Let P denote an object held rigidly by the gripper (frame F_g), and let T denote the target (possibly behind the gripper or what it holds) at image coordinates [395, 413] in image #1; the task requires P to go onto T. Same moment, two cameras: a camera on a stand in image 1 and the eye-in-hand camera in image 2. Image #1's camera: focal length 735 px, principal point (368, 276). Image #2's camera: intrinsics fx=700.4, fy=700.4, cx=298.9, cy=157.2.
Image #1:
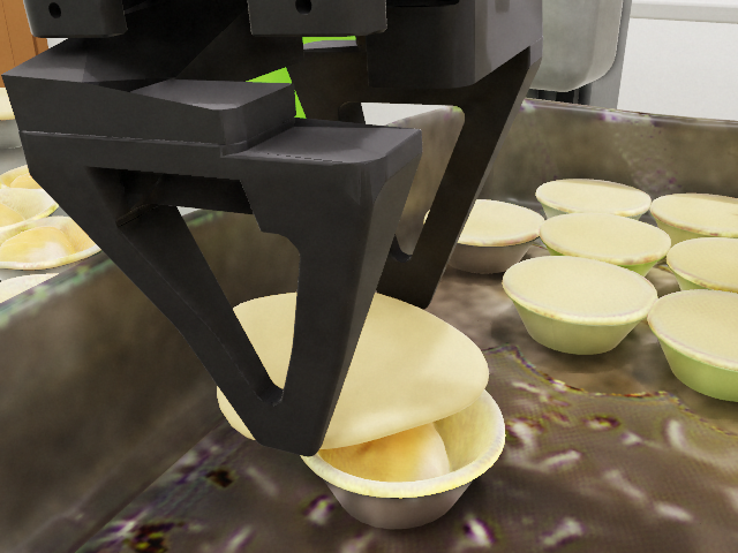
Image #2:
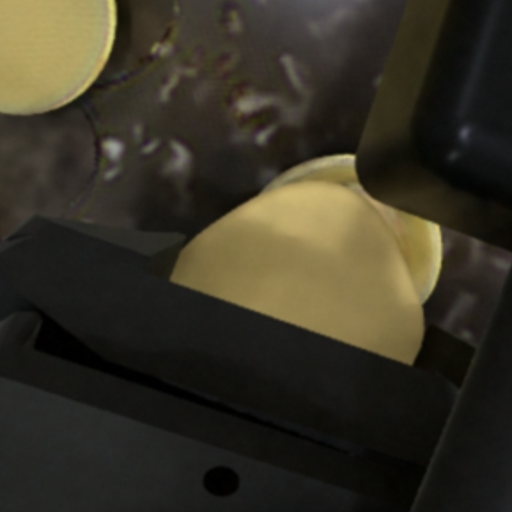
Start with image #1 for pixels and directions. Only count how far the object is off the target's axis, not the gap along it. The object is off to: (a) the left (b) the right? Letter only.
a

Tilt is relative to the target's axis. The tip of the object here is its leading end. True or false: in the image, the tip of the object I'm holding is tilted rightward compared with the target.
True

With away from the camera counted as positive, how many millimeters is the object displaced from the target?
11.3 mm
